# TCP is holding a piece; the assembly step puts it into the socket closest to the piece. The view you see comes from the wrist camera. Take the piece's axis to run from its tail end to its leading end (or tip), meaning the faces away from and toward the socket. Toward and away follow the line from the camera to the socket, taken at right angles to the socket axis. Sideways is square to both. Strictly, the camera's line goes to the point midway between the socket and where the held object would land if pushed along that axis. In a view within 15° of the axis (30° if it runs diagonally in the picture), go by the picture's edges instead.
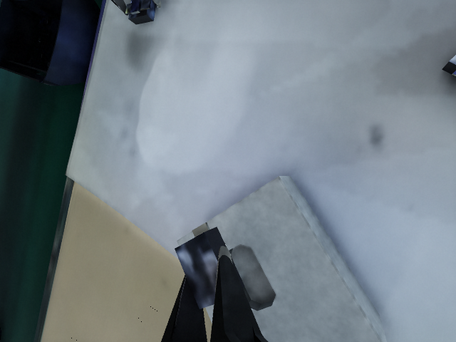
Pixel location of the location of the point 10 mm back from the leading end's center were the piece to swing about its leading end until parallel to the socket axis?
(206, 267)
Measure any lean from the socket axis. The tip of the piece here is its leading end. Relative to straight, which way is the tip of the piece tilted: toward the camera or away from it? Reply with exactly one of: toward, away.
toward
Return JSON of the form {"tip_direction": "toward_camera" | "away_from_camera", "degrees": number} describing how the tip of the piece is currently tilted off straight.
{"tip_direction": "toward_camera", "degrees": 3}
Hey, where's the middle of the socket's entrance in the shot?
(248, 276)
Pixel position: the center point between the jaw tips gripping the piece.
(208, 255)
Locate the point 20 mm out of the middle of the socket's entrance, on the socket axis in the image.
(232, 293)
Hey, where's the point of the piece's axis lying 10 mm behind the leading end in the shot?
(205, 268)
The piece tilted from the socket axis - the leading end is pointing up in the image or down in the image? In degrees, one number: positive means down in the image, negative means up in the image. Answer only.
0
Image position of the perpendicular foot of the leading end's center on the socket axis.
(221, 304)
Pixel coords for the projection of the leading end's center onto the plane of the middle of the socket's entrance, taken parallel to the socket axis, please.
(246, 241)
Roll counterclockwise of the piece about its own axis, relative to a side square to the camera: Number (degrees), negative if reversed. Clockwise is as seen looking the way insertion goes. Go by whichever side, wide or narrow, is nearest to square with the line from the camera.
-7
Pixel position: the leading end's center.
(218, 259)
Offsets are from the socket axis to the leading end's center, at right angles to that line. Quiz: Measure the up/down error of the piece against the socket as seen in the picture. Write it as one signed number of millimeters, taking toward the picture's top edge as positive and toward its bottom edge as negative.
+15.3 mm
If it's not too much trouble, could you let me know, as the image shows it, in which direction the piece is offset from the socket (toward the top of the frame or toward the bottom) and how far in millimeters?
Toward the top of the frame, 15.3 mm
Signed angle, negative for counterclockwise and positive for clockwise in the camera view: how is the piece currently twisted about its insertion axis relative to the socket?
2°
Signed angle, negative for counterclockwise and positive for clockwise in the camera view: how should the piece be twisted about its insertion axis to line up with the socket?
-2°
